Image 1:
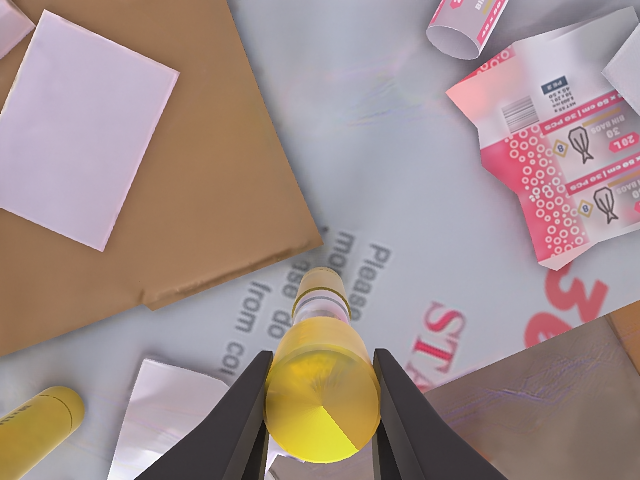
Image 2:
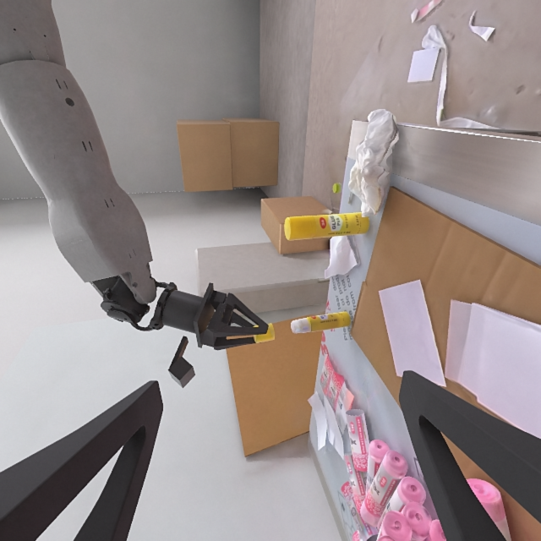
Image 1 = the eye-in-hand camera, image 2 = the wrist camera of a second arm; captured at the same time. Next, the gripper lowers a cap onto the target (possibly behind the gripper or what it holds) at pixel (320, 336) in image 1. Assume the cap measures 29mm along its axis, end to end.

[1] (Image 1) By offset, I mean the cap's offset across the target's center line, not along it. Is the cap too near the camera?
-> Yes
